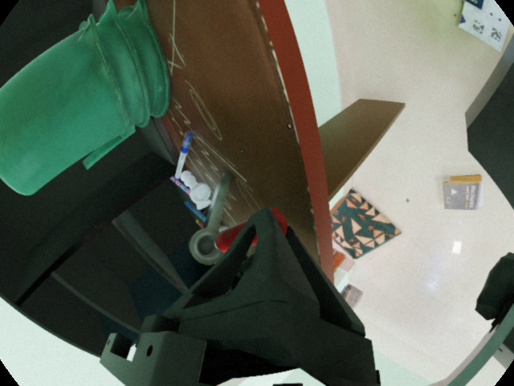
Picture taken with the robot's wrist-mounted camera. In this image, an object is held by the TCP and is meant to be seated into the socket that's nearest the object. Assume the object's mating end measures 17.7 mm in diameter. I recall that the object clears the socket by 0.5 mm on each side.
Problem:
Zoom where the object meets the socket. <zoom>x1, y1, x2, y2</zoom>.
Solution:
<zoom>170, 200, 270, 300</zoom>
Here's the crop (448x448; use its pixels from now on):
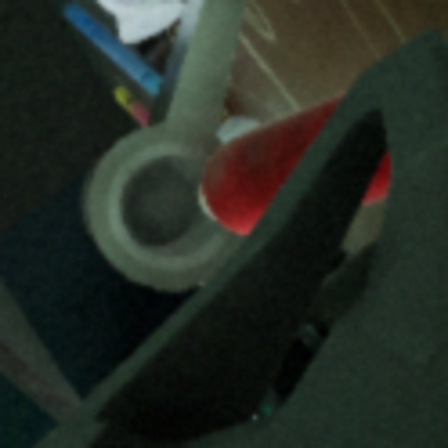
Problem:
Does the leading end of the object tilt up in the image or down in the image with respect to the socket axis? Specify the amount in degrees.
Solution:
11.7° down
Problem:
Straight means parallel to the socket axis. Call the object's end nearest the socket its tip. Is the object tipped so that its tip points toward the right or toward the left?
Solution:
Its tip points toward the left.
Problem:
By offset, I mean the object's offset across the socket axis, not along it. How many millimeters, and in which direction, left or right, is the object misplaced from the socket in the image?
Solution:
7.8 mm, right
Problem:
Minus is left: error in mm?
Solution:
7.8 mm
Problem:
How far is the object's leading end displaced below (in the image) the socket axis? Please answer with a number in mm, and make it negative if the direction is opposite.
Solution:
-2.1
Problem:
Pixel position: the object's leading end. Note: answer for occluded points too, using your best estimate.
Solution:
(218, 196)
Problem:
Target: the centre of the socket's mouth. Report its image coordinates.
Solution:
(171, 206)
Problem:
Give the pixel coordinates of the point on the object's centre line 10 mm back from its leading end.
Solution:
(249, 186)
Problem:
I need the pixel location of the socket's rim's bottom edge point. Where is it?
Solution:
(170, 257)
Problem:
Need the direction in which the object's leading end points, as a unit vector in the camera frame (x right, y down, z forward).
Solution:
[-0.68, 0.37, 0.64]
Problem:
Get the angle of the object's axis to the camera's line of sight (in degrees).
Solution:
35.2
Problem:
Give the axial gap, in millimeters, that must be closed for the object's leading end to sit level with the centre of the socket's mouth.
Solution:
Can't tell exactly when looking along the axis: roughly 0 to 17 mm. A side view would settle it.
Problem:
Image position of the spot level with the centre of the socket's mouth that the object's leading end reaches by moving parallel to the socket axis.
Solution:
(213, 196)
